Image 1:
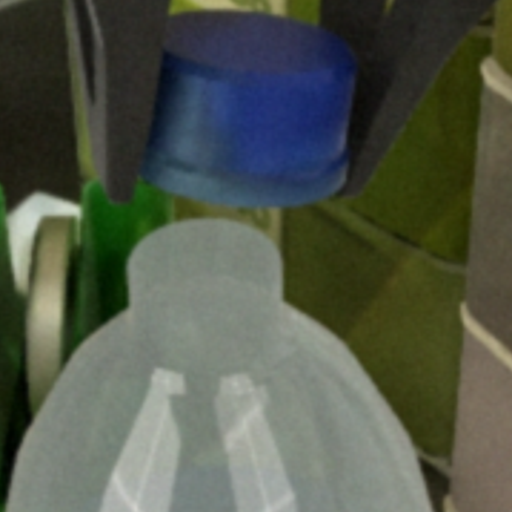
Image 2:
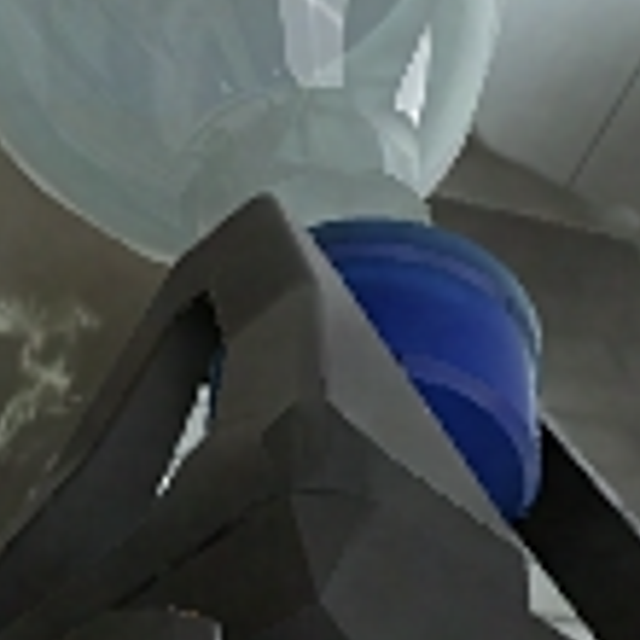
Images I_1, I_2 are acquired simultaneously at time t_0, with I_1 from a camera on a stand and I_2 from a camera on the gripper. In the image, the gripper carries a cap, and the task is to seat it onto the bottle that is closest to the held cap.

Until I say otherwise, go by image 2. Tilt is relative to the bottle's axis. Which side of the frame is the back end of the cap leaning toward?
Left
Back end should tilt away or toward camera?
away
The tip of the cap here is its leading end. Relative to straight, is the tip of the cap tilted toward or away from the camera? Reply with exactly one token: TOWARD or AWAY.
AWAY
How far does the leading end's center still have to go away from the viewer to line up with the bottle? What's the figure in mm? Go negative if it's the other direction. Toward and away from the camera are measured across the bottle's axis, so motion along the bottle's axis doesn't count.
+5.9
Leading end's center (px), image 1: (232, 161)
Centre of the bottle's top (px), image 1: (203, 264)
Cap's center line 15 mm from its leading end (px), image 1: (244, 71)
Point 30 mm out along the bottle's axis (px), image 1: (197, 115)
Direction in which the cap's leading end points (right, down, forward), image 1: [-0.06, 0.90, 0.44]
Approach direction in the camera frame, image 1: [0.11, 0.79, 0.61]
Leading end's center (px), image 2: (373, 348)
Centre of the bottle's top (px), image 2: (327, 255)
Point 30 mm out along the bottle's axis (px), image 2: (392, 433)
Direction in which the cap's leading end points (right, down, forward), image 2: [0.04, -0.65, 0.76]
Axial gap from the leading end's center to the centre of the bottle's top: 22.9 mm
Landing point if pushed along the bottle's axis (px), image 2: (323, 216)
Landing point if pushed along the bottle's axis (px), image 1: (236, 273)
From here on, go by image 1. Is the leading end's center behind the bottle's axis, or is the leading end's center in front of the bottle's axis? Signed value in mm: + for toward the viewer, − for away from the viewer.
+2.8
